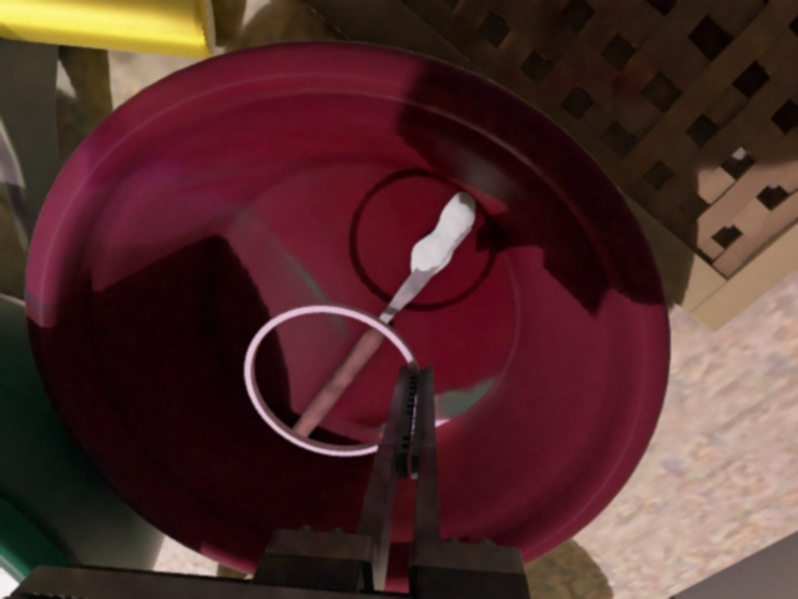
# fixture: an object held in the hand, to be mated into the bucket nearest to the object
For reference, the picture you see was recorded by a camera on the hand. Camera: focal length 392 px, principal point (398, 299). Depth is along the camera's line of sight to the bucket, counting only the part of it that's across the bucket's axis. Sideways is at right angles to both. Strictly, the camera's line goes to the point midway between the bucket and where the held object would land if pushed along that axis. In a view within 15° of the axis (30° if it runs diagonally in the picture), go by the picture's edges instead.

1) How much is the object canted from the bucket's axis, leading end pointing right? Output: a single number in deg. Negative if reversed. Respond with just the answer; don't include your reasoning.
1
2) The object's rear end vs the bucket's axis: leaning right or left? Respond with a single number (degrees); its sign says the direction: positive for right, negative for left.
-1
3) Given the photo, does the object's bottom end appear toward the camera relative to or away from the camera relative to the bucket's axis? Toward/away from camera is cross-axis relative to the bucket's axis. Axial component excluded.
toward
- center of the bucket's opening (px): (331, 401)
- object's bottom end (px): (333, 382)
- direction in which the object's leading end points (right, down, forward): [0.10, -0.40, 0.91]
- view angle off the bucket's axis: 41°
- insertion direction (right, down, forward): [0.08, -0.41, 0.91]
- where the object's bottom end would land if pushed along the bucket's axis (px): (335, 378)
